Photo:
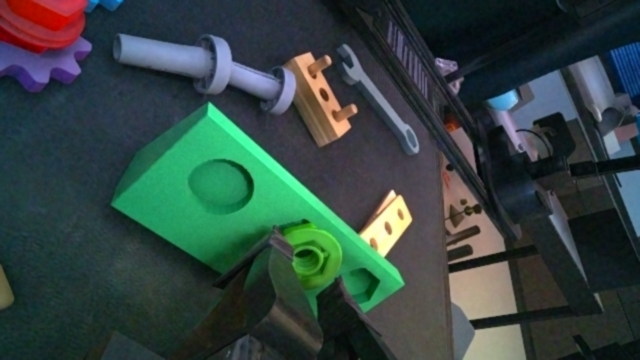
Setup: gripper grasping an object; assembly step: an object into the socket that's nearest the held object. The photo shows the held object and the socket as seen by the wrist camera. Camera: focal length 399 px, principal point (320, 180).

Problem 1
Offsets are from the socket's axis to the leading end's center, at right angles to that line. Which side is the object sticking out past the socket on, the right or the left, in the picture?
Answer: right
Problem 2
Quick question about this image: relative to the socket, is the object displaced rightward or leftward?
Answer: It's displaced rightward.
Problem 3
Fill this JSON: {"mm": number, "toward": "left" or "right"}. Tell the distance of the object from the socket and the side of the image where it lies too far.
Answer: {"mm": 3.3, "toward": "right"}
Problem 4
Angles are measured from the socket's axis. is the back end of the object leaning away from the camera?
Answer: no
